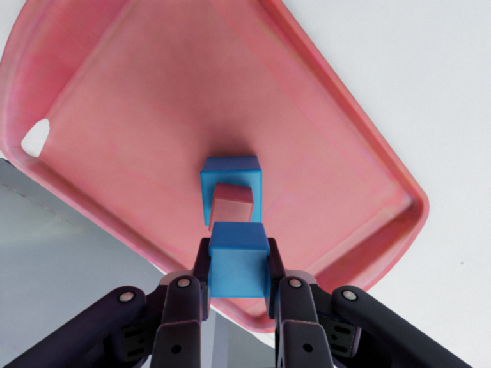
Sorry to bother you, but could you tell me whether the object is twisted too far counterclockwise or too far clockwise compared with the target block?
Counterclockwise
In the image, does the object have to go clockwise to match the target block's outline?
Yes.
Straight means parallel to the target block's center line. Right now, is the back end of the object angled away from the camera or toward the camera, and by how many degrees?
Toward the camera, 5 degrees
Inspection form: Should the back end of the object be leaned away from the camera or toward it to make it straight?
The back end should be leaned 5° away from the camera.
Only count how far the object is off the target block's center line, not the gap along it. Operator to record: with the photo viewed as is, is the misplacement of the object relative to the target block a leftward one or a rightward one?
Rightward
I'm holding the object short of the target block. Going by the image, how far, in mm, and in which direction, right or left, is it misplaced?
5 mm, right
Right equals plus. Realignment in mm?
-5 mm
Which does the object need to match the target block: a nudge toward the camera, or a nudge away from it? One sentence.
It needs a nudge toward the camera.
